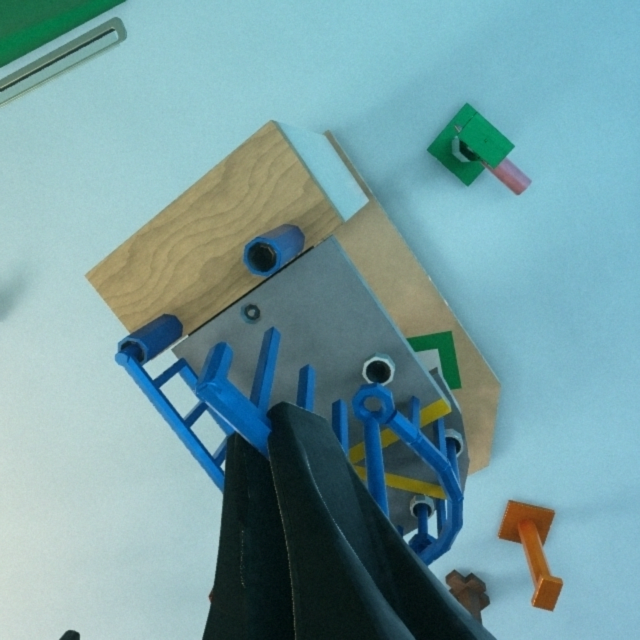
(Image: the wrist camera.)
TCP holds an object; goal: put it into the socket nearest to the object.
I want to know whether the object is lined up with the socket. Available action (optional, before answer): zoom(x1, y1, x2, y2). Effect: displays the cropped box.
zoom(310, 370, 420, 480)
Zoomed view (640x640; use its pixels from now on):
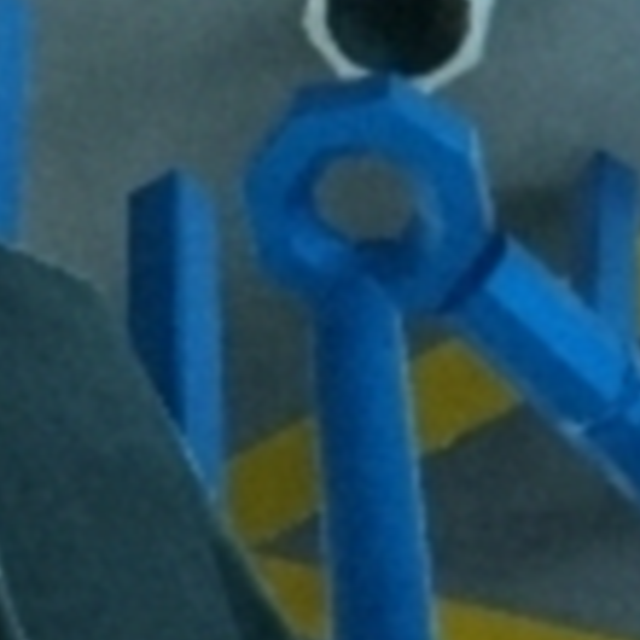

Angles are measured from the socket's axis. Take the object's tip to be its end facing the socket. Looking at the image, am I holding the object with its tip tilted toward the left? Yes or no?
Yes

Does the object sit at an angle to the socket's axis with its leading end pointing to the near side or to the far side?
Near side

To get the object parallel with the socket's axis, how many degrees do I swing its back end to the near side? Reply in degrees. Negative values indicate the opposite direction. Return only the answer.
+12

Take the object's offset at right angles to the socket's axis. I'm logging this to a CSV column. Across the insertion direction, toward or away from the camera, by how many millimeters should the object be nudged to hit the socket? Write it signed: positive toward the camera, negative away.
2

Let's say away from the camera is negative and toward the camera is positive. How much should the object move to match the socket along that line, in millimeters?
+2 mm

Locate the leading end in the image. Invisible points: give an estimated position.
(350, 284)

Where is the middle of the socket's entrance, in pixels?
(361, 214)

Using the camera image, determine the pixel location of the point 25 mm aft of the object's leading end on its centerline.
(376, 571)

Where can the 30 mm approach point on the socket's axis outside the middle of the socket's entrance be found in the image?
(322, 445)

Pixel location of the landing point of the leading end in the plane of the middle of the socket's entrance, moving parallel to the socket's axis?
(359, 236)
